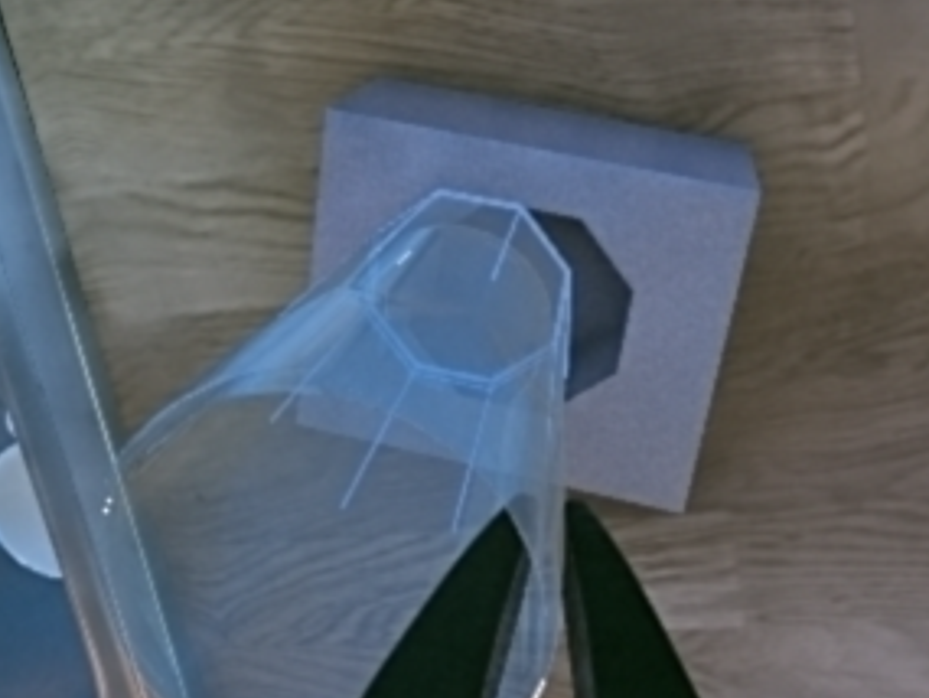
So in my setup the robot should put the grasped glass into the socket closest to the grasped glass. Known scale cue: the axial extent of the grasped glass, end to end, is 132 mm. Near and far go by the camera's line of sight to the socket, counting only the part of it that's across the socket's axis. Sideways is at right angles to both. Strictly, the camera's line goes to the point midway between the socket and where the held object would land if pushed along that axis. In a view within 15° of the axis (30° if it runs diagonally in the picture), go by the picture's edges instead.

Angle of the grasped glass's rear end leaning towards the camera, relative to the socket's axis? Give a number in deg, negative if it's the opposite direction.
0
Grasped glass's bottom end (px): (467, 287)
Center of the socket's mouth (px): (517, 310)
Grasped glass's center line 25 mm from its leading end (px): (449, 323)
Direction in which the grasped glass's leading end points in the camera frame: [0.15, -0.29, 0.95]
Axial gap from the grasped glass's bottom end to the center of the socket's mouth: 3.0 mm
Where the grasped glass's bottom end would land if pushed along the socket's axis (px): (469, 283)
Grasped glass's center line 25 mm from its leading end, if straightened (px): (448, 323)
